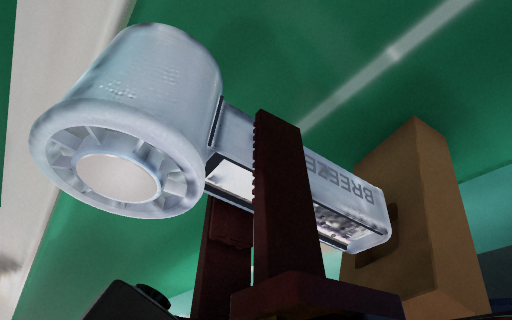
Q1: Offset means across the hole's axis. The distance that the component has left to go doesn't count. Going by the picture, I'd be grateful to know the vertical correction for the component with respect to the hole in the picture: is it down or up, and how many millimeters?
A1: Down, 3 mm

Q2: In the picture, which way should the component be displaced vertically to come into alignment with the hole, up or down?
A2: Down

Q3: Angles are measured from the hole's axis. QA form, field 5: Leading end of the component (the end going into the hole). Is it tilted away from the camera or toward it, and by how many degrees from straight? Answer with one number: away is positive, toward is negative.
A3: 18°

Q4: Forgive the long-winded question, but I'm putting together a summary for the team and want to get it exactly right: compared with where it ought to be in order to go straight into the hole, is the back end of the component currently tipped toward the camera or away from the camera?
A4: Toward

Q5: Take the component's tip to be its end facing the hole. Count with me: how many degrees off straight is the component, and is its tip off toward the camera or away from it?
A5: 18 degrees, away from the camera.

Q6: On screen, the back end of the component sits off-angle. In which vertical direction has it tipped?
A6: Down

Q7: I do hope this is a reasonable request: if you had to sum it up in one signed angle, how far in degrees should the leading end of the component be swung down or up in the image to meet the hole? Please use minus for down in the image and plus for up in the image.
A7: -5°

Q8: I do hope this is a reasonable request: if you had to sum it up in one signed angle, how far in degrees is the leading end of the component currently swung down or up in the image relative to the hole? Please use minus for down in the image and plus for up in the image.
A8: +5°
